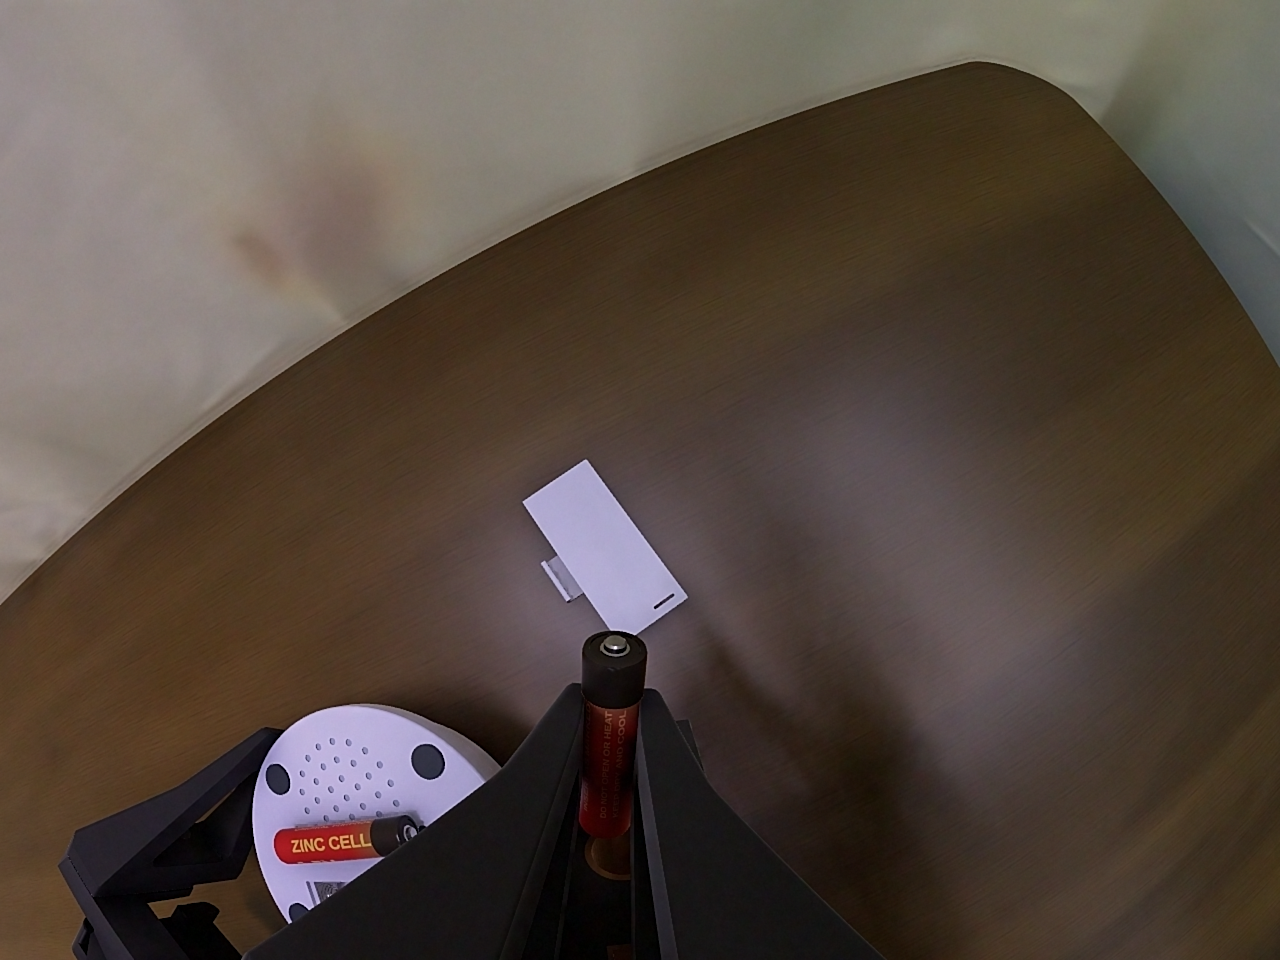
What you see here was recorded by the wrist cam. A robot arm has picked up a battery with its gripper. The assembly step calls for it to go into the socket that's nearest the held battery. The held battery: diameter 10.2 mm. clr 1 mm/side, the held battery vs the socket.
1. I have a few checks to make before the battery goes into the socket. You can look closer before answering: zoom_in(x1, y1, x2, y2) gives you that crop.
zoom_in(490, 610, 790, 910)
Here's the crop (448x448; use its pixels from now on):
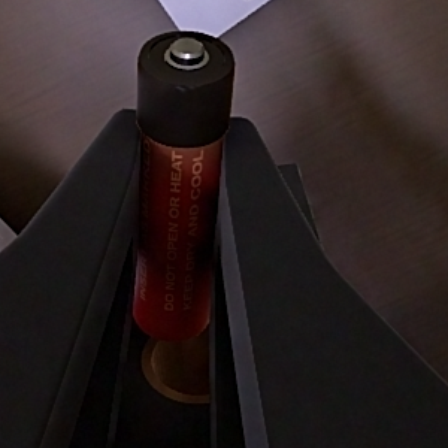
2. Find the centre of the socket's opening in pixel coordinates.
[199, 358]
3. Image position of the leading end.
[171, 314]
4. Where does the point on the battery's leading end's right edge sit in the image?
[210, 313]
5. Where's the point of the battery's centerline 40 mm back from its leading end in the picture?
[185, 79]
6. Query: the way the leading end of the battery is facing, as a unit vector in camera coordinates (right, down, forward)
[-0.07, 0.94, 0.35]
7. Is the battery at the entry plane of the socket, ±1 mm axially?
yes
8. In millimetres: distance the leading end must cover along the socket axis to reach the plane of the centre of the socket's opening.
0.6 mm
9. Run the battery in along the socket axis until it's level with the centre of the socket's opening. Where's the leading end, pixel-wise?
[172, 317]
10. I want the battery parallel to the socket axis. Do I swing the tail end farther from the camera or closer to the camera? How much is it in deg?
farther, 2°
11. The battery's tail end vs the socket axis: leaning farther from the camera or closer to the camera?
closer
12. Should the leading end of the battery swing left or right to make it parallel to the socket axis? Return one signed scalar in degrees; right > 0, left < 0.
6
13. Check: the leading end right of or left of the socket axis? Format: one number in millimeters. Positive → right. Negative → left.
-3.0
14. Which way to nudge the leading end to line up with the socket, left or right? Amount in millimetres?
right, 3.0 mm
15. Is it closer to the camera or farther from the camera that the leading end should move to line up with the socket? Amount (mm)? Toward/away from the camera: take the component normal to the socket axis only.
closer, 7.4 mm
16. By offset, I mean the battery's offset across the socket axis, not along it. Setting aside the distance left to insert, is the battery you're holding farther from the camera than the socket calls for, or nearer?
Farther
